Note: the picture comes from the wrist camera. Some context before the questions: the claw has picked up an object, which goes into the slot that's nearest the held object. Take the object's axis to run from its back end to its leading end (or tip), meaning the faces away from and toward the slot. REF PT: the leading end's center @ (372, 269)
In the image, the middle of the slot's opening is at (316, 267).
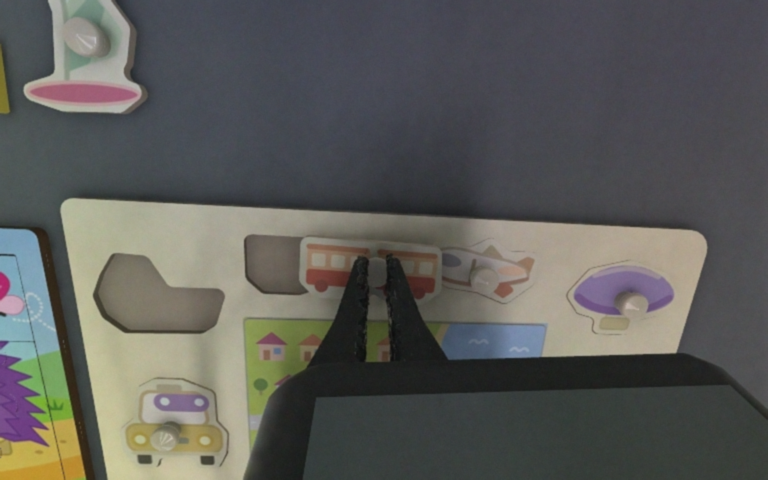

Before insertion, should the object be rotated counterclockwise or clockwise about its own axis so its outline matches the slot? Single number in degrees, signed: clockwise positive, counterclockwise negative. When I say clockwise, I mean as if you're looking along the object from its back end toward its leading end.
-1
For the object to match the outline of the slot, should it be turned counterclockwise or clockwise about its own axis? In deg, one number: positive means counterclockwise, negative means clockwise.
1
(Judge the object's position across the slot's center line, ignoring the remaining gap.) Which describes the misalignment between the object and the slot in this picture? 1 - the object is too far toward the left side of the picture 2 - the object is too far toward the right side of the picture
2
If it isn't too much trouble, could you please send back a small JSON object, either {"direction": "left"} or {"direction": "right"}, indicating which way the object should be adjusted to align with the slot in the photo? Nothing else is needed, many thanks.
{"direction": "left"}
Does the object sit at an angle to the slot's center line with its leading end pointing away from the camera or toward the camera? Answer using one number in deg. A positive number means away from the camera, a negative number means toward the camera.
1
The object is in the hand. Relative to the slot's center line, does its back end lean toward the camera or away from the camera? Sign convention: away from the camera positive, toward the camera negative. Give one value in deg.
-1
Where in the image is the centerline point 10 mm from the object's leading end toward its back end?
(372, 277)
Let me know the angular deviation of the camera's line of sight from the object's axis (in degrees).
18°
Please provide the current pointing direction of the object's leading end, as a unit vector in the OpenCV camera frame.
[-0.05, -0.22, 0.97]
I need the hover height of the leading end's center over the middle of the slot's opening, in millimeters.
2 mm
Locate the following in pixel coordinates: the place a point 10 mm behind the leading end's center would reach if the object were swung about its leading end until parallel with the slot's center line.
(372, 277)
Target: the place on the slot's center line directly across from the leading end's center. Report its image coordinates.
(315, 269)
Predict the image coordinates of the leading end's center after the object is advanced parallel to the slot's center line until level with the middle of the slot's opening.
(372, 268)
